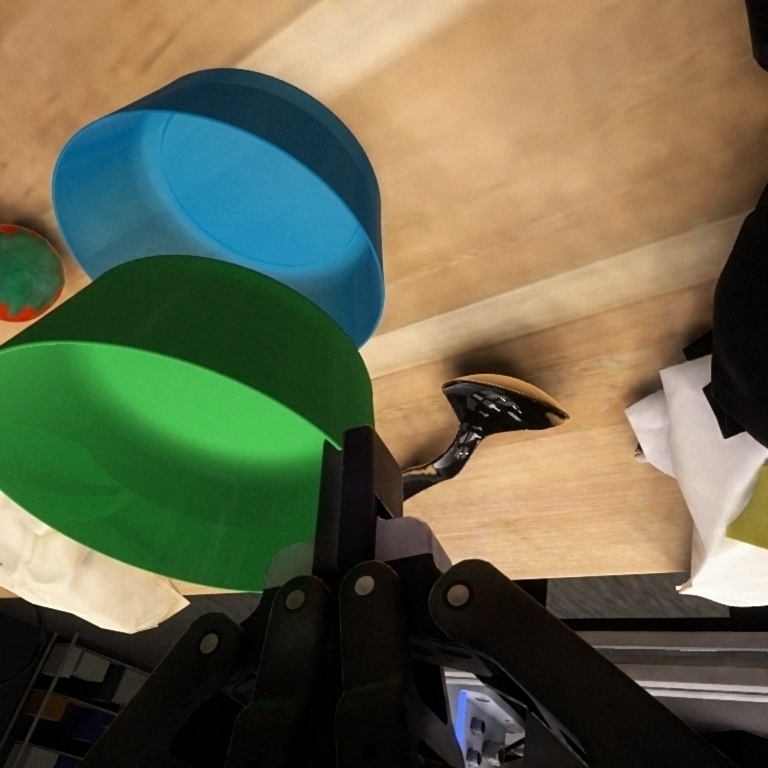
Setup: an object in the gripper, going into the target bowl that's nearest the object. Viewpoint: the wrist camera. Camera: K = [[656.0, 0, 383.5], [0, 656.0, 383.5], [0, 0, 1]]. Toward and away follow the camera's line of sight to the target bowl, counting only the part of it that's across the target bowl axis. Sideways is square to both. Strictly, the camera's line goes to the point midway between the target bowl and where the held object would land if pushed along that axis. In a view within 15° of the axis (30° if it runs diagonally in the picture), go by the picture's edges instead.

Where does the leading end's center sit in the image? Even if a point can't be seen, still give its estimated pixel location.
(228, 371)
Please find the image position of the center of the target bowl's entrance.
(220, 266)
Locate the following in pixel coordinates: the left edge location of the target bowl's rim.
(55, 183)
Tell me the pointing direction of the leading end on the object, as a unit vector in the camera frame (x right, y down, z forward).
[0.17, -0.74, 0.65]
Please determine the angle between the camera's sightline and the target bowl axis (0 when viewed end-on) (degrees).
50
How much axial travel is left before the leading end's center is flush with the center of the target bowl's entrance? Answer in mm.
39 mm
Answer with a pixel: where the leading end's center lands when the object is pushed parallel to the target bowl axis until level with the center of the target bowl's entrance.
(266, 288)
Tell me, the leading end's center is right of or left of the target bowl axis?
right
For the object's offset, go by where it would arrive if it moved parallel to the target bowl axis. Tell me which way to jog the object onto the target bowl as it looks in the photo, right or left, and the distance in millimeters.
Left, 18 millimeters
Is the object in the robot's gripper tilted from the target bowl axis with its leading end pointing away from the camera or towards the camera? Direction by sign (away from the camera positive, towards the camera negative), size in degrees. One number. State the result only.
+6
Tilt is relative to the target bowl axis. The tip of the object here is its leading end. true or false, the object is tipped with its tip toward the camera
false
